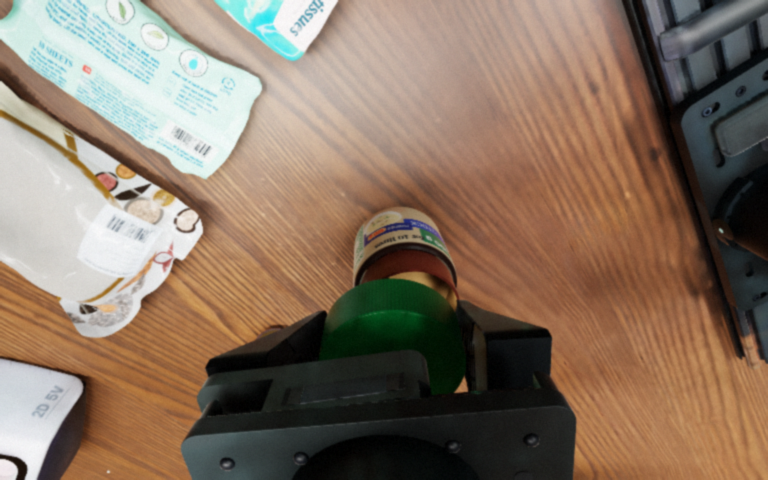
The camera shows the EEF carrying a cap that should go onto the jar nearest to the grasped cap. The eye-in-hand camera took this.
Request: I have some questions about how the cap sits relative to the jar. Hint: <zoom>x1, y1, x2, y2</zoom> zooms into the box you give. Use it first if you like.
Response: <zoom>240, 210, 480, 450</zoom>
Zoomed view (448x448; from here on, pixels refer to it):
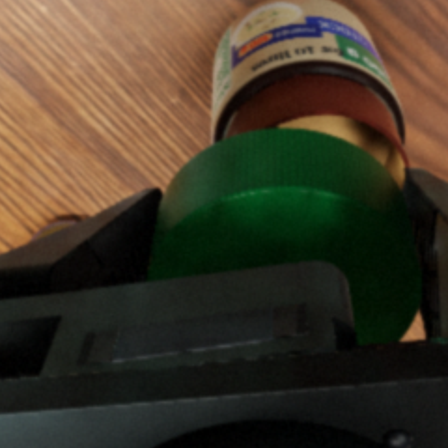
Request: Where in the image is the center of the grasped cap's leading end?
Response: (282, 231)
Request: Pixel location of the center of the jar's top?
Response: (318, 188)
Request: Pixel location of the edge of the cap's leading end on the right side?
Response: (408, 217)
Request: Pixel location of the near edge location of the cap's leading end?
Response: (264, 128)
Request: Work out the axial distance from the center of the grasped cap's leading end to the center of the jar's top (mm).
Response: 30.3
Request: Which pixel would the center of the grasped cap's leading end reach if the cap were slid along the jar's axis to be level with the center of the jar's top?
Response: (274, 162)
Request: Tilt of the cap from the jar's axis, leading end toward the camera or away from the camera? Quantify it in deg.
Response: 1° away
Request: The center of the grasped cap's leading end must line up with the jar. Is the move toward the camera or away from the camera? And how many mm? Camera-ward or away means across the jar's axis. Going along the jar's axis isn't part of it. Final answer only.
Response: 12.9 mm away
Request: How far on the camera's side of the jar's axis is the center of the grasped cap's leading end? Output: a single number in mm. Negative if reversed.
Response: 12.9
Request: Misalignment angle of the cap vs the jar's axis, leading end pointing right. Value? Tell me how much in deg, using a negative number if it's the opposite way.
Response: 4
